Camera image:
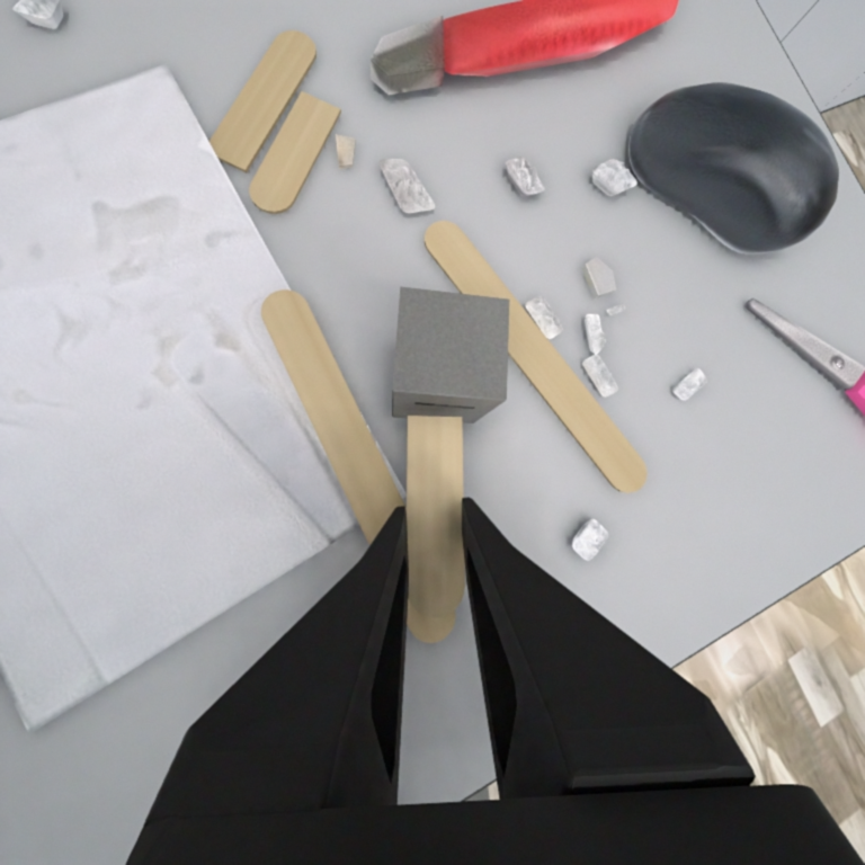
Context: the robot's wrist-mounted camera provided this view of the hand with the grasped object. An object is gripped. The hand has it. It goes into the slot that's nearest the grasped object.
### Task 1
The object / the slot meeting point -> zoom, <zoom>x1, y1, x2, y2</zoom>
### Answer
<zoom>260, 280, 570, 590</zoom>
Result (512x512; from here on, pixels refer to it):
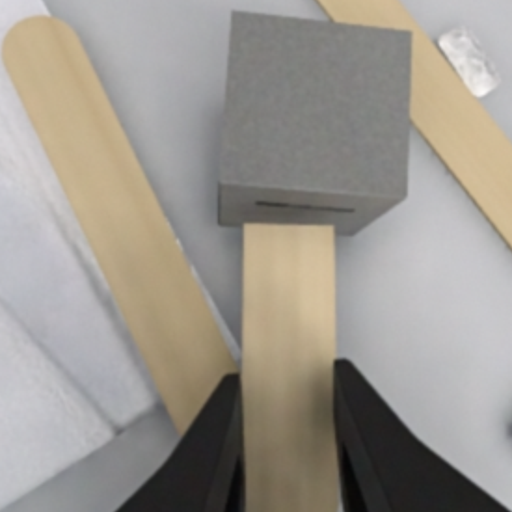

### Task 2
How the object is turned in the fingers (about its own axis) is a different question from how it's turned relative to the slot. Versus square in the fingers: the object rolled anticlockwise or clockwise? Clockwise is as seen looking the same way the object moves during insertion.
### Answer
Clockwise

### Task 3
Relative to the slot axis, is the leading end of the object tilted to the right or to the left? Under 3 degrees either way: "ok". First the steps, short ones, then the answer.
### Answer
Leading end at (288, 225)
50 mm back along its center line: (289, 474)
If it were straight, that would be at (274, 472)
The difference has a component of 15.6 px to the right
At about 5.06 px/mm, that's 15.6 / 5.06 = 3.1 mm
Its back end leans asin(3.1 / 50) = 4° that way, so its leading end points to the left
=> Left

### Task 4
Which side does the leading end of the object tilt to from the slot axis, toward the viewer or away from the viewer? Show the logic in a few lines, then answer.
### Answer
If it were straight, the object would be seen about 79° from end-on
It's seen about 77° from end-on
Its back end leans 79 - 77 = 2° toward the viewer, so its leading end points away from the viewer
=> Away

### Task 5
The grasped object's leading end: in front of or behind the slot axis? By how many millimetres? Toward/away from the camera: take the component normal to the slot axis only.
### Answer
2.6 mm behind

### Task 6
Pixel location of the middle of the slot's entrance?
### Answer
(305, 207)

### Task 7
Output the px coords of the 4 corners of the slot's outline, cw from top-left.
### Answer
(256, 201), (356, 209), (352, 212), (255, 204)

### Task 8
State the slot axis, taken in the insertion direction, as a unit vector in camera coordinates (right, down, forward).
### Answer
[0.06, -0.99, 0.14]

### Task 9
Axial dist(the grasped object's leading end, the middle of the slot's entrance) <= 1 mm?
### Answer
No

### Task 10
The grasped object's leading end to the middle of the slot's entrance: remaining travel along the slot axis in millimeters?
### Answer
3.6 mm

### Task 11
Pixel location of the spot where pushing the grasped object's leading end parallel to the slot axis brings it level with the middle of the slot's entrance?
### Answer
(289, 208)
